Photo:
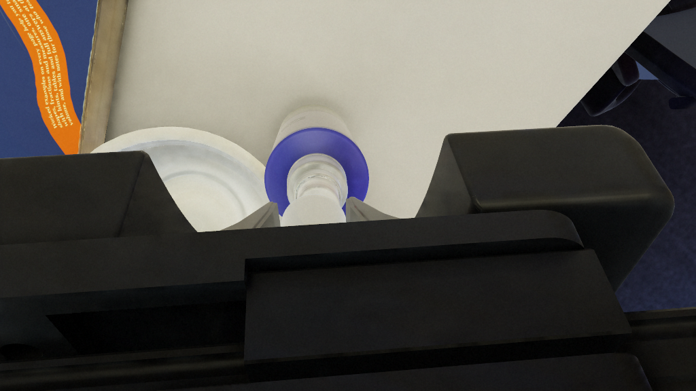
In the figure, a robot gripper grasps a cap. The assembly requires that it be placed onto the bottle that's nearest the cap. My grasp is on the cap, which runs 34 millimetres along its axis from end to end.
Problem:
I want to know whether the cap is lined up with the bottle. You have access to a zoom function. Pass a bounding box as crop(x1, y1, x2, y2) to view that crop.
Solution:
crop(250, 150, 370, 270)
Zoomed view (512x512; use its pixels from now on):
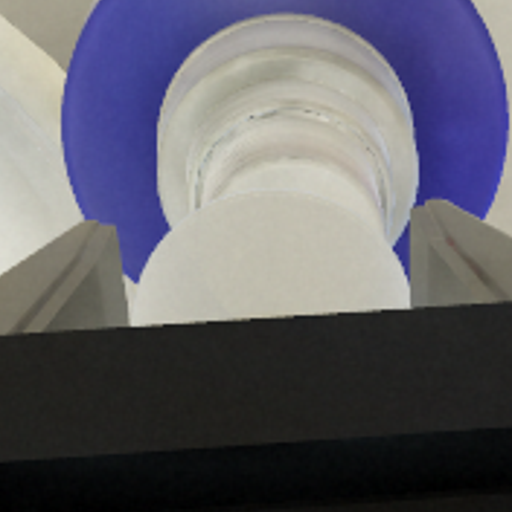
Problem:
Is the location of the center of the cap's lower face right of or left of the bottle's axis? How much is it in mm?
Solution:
Left, 2 mm
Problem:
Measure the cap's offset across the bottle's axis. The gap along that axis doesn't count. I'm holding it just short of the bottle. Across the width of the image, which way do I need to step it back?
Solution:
To the right.
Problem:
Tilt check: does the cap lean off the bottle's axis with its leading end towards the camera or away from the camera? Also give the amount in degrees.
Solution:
0°
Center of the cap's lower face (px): [273, 322]
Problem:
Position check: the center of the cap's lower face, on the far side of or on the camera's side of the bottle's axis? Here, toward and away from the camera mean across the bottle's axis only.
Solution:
Camera's side
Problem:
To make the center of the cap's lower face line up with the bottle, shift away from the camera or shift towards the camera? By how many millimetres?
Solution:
Away, 2 mm
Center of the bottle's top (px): [293, 250]
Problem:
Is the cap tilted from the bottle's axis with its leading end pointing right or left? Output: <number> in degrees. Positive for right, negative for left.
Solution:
1
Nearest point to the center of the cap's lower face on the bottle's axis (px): [302, 343]
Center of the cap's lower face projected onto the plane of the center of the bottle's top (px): [268, 231]
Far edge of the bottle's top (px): [300, 340]
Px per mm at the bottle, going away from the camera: 10.5
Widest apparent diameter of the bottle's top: 189 px
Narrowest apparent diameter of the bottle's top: 180 px
